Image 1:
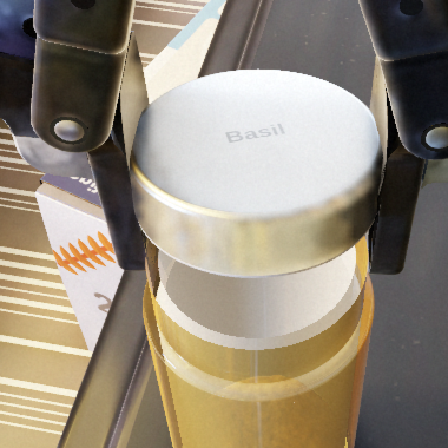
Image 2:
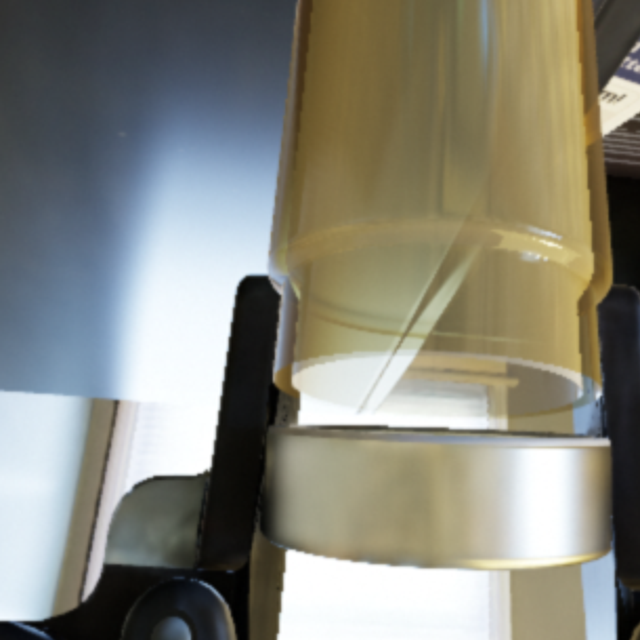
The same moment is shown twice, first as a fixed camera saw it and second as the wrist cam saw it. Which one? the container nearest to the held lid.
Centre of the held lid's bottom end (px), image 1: (257, 193)
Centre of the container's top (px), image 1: (258, 290)
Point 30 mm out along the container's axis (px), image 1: (254, 183)
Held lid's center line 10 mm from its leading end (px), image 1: (255, 148)
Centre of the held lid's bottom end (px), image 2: (436, 430)
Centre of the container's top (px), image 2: (437, 299)
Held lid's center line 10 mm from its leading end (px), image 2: (435, 512)
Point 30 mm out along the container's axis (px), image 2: (431, 562)
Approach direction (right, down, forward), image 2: [0.05, -0.89, 0.45]
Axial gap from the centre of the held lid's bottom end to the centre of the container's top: 0.0141 m
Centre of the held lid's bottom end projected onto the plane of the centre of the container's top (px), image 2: (438, 324)
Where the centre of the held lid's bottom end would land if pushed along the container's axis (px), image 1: (258, 241)
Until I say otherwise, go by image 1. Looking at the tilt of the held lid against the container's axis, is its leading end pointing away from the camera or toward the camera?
Toward
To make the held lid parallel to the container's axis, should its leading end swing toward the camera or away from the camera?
Away
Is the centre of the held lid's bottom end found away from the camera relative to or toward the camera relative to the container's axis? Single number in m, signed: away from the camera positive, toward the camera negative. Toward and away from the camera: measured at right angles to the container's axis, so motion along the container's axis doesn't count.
0.0114
